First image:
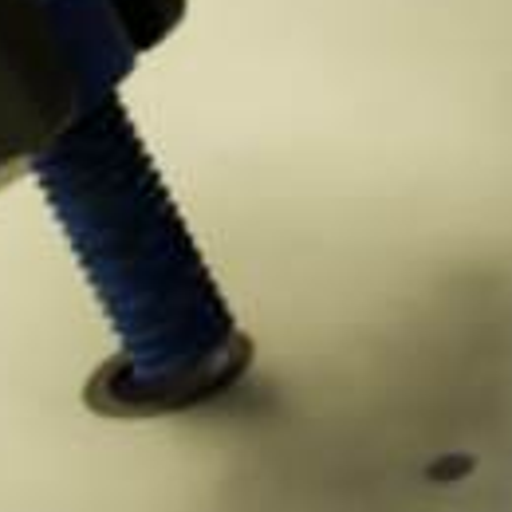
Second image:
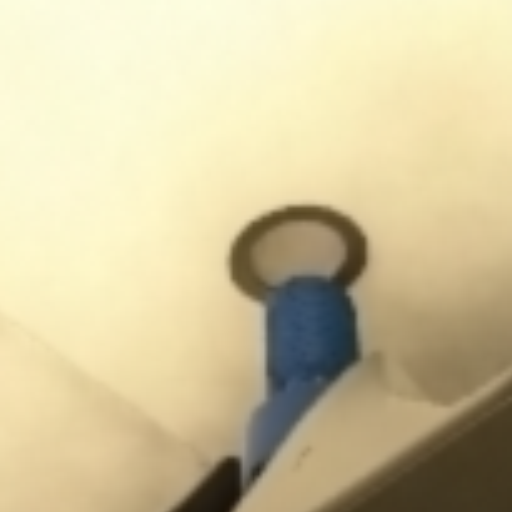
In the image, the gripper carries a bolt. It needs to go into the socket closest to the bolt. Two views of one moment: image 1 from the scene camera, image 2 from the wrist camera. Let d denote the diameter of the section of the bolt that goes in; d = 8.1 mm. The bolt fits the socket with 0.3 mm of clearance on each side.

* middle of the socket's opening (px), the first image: [168, 371]
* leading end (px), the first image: [187, 351]
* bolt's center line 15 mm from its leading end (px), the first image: [92, 167]
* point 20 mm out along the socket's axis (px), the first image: [85, 126]
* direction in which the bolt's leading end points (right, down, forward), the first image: [0.43, 0.86, 0.27]
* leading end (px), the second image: [310, 311]
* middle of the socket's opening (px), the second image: [298, 258]
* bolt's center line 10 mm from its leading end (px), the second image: [313, 373]
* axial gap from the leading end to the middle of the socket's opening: 2.8 mm
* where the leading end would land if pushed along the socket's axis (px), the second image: [306, 290]
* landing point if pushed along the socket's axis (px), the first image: [198, 385]
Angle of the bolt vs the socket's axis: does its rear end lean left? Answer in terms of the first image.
yes
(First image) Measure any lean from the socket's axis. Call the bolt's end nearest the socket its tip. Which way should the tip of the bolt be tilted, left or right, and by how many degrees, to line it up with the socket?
Left, 8.3 degrees
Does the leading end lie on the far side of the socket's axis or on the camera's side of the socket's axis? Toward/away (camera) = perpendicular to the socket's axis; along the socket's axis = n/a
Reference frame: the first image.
camera's side
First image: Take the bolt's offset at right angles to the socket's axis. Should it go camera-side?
No.
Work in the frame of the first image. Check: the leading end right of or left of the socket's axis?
right
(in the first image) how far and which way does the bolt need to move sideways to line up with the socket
1.7 mm left
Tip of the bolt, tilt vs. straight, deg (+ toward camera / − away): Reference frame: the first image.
10.7°
